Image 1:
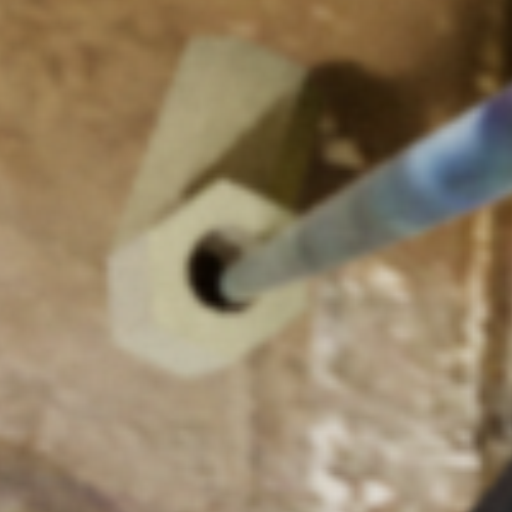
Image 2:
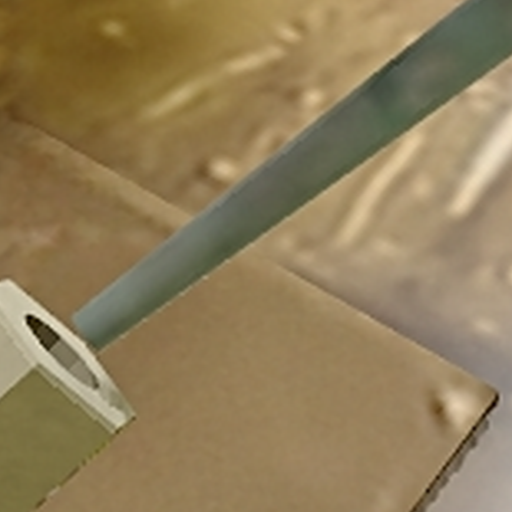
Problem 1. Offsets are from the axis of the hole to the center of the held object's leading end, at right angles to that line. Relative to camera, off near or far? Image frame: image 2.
Near
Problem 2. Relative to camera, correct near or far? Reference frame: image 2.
Far
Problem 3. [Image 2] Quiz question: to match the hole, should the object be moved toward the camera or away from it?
Away from it
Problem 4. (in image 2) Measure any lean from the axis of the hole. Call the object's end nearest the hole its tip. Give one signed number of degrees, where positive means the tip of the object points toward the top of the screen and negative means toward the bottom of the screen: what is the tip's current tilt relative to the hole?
5
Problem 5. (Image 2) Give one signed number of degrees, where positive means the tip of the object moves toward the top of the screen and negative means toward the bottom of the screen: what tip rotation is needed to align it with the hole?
-5
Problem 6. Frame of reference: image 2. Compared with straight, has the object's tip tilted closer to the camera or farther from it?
Closer to the camera.
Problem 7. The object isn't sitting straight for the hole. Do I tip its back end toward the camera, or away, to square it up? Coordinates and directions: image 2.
Toward
